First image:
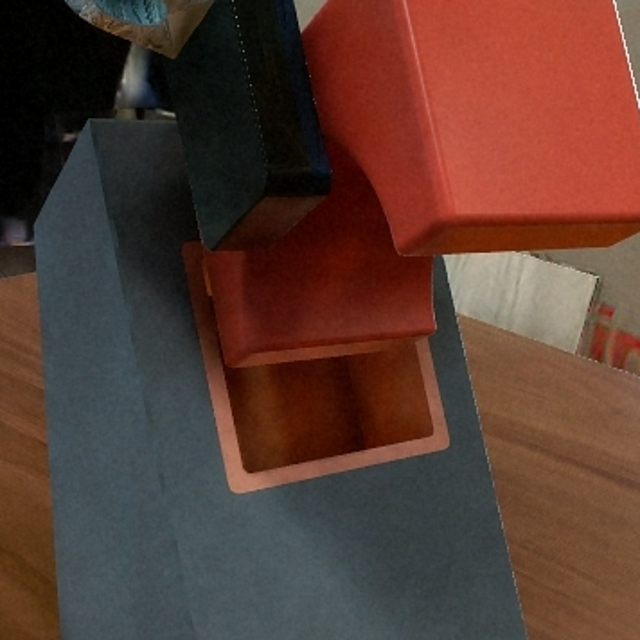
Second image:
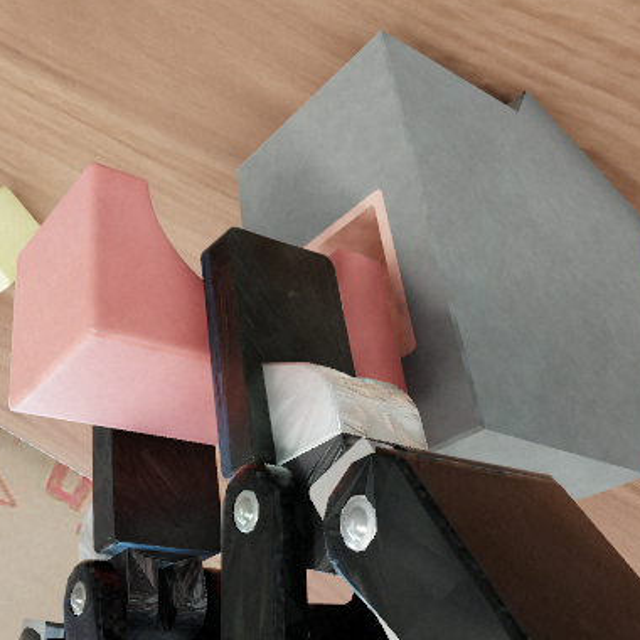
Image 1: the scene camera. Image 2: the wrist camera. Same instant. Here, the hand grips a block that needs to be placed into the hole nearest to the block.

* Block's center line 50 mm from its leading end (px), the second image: (105, 302)
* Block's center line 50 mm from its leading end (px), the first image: (485, 124)
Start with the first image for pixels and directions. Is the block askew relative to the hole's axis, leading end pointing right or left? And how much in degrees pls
Left, 1°
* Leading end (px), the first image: (301, 264)
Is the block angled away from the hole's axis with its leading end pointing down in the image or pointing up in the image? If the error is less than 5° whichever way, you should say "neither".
neither
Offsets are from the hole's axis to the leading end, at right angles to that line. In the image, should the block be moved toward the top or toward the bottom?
Bottom
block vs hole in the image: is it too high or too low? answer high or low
high
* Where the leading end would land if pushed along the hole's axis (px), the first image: (297, 267)
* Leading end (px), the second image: (341, 362)
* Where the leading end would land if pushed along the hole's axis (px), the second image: (346, 364)
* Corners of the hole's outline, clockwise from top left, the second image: (273, 280), (373, 203), (404, 343), (290, 410)
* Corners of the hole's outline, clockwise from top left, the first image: (200, 256), (394, 244), (435, 436), (244, 474)
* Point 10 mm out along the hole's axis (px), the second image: (293, 295)
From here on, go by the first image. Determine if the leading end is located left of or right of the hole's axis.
Left
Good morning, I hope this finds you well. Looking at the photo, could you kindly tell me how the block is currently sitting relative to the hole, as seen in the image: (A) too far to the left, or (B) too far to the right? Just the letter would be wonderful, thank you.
A
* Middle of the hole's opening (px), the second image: (331, 308)
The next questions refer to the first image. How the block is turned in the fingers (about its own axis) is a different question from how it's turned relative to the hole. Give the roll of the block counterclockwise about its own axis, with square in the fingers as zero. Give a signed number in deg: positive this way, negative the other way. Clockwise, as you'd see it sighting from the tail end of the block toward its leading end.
-1
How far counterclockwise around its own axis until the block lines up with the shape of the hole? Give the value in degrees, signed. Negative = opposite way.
1
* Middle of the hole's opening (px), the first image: (324, 351)
